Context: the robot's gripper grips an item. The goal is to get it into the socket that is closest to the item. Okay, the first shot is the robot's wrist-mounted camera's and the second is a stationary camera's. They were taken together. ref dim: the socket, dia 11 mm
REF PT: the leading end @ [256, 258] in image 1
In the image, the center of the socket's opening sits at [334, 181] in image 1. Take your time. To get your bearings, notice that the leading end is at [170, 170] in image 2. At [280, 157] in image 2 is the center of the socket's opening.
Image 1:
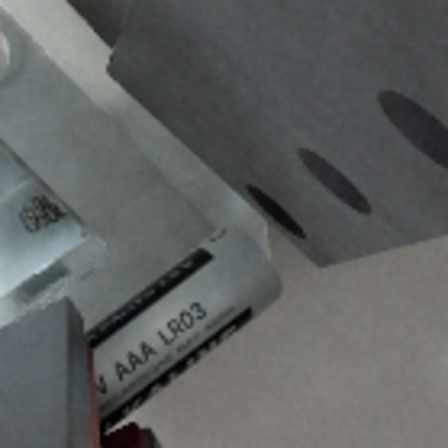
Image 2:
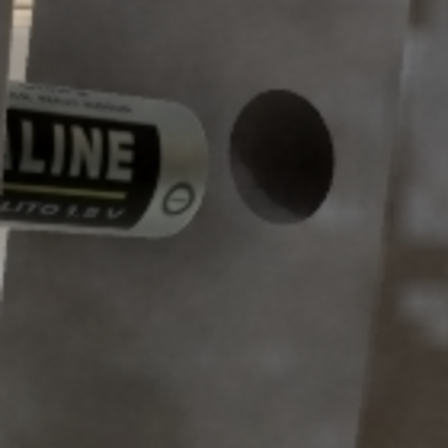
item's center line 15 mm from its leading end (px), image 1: [152, 338]
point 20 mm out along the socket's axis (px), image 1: [215, 313]
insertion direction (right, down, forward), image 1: [0.67, -0.74, 0.04]
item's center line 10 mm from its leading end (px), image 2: [60, 159]
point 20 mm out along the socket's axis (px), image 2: [104, 183]
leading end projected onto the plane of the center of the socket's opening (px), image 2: [274, 155]
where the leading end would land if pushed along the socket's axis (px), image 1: [329, 177]
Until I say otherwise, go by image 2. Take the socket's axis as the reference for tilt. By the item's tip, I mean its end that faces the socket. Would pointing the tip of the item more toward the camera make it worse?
Yes
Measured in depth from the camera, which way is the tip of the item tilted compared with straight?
Toward the camera
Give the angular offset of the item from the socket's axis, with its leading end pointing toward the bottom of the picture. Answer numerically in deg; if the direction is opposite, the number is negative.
11
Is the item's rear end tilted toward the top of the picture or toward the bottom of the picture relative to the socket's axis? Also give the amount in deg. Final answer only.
11° up
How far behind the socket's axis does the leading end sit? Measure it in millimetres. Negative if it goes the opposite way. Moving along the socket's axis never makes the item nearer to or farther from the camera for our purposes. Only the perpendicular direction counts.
0.6
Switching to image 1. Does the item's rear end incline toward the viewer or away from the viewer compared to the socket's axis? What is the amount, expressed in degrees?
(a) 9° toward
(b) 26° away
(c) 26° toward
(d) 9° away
a
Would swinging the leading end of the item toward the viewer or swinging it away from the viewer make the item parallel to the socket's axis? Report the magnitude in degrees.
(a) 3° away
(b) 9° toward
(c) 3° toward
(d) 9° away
b
